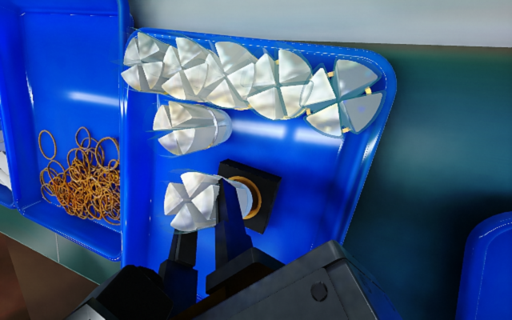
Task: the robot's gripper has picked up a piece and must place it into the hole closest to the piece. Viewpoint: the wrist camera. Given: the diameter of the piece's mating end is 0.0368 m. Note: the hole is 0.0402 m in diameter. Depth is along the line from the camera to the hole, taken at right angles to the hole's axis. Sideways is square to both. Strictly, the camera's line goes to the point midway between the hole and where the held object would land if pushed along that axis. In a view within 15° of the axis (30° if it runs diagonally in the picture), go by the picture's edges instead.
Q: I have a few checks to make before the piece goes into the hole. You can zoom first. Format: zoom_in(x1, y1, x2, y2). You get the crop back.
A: zoom_in(130, 160, 280, 310)
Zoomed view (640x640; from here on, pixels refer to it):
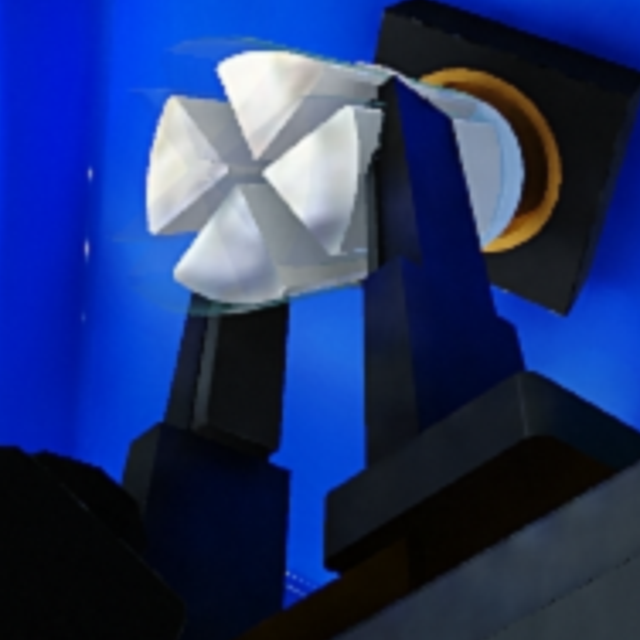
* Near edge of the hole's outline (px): (524, 111)
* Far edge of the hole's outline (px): (417, 208)
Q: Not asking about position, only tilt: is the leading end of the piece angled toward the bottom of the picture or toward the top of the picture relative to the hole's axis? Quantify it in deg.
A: 20 degrees down
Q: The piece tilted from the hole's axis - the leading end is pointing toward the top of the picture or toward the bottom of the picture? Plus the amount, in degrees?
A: 20 degrees down
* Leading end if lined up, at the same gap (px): (455, 174)
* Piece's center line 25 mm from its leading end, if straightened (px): (403, 220)
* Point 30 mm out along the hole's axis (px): (411, 214)
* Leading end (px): (454, 174)
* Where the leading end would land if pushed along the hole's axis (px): (467, 161)
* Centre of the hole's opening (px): (469, 162)
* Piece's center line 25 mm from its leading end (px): (393, 173)
